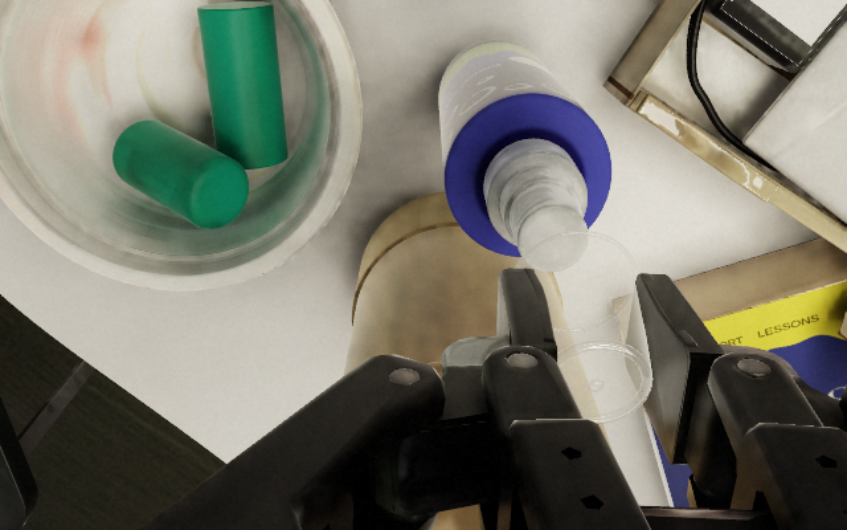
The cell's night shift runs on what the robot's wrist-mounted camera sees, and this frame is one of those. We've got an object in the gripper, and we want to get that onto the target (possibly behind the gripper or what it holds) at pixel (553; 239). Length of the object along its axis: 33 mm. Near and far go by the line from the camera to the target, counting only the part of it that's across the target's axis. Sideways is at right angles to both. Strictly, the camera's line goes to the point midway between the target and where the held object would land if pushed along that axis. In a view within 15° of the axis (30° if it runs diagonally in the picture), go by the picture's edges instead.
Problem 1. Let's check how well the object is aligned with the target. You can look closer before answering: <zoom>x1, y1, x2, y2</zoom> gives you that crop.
<zoom>430, 150, 700, 420</zoom>
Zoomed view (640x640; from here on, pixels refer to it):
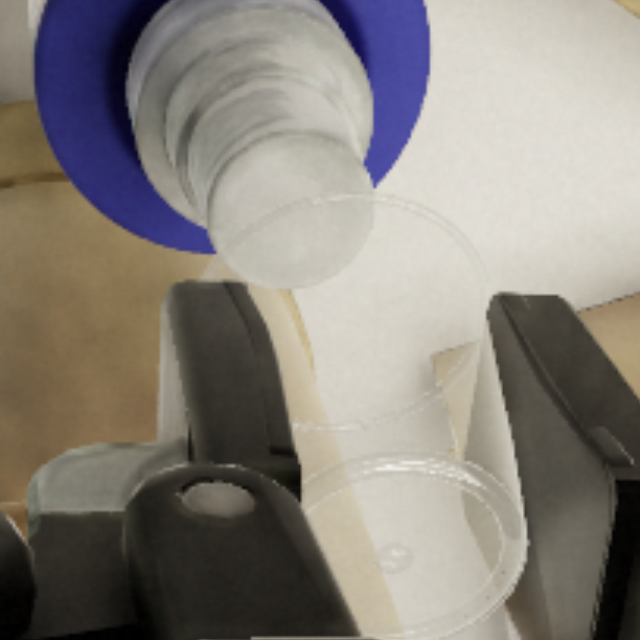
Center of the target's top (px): (291, 212)
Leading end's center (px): (340, 314)
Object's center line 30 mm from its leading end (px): (388, 533)
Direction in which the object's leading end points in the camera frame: [0.02, -0.57, 0.82]
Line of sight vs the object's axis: 37°
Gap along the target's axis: 0.0205 m
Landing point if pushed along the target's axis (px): (307, 234)
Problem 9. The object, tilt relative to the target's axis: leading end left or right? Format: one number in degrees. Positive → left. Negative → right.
-6
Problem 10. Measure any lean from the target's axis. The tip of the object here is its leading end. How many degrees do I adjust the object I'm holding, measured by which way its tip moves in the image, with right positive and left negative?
-6°
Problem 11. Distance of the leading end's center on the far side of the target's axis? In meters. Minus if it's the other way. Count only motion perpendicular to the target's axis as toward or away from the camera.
0.0029
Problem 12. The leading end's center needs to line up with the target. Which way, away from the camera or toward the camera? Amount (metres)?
Toward, 0.0029 m
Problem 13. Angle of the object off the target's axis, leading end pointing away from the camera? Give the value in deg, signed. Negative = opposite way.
-11
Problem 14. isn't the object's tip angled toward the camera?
yes
